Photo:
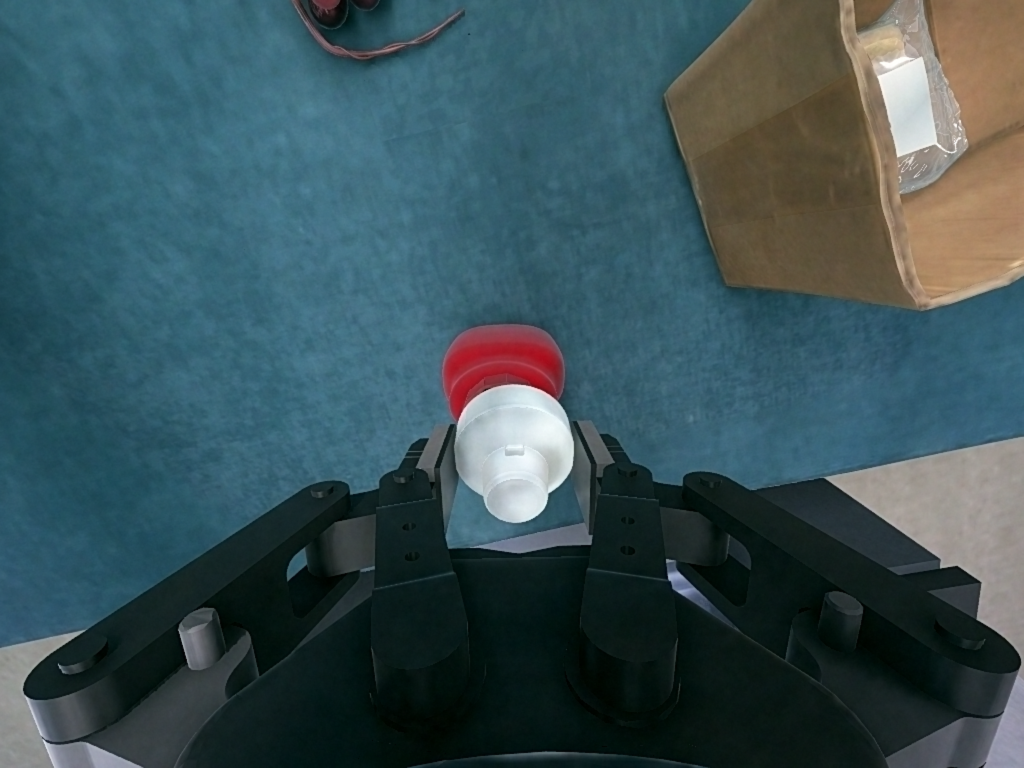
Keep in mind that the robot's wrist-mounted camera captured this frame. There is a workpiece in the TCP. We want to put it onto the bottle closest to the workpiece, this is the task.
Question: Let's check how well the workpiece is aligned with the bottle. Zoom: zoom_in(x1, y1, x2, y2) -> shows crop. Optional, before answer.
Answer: zoom_in(420, 300, 670, 550)
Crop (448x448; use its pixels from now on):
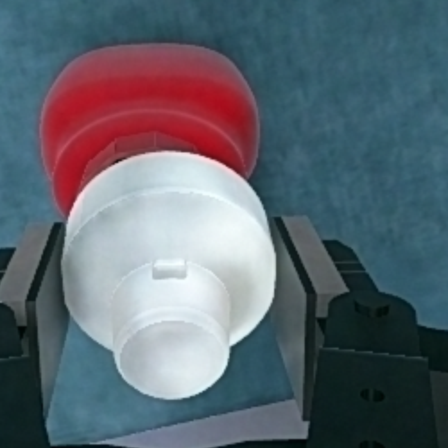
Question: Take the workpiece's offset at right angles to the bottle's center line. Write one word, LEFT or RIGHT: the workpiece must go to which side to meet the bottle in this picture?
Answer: LEFT
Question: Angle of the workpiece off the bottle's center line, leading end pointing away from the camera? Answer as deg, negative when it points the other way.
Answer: -12.3
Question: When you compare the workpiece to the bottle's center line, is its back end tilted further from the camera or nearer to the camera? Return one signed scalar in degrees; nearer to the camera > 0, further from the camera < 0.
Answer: -12.3
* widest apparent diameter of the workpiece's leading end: 201 px
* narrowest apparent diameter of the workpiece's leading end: 166 px
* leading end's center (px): [167, 238]
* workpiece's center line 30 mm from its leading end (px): [171, 338]
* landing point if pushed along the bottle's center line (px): [165, 208]
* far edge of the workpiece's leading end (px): [168, 316]
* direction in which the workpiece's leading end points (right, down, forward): [-0.02, -0.48, 0.88]
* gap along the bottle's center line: 17.3 mm
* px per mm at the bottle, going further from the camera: 4.1
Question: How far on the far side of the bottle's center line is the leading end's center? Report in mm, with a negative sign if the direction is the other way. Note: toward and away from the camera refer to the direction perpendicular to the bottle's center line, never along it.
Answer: -3.1
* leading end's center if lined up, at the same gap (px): [149, 252]
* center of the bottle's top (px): [149, 222]
